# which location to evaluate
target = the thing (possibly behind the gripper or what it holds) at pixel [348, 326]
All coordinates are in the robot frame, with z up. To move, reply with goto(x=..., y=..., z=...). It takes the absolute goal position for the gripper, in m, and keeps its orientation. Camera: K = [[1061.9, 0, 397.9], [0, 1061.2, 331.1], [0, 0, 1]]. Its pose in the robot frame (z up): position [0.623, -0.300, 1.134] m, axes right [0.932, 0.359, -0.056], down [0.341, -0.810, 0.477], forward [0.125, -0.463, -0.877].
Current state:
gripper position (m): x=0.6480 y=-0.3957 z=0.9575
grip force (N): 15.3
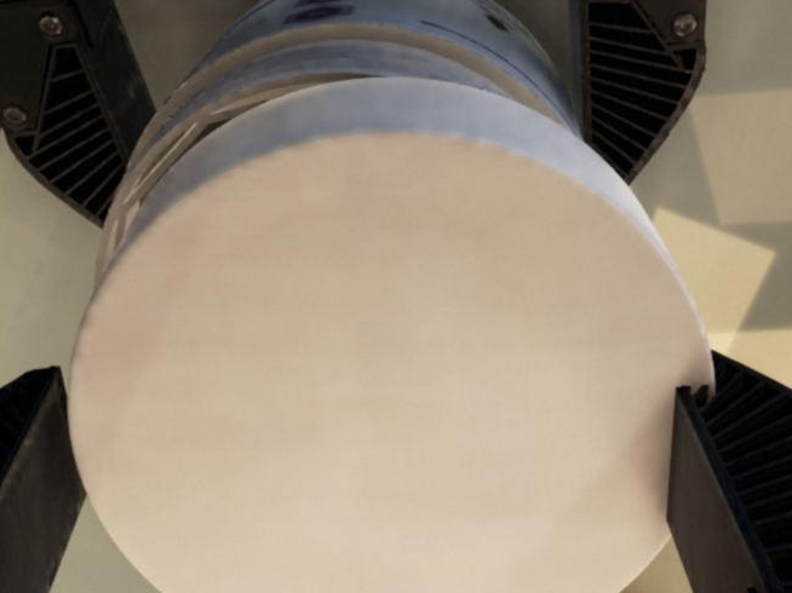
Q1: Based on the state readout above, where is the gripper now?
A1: x=0.6480 y=-0.3957 z=0.9575
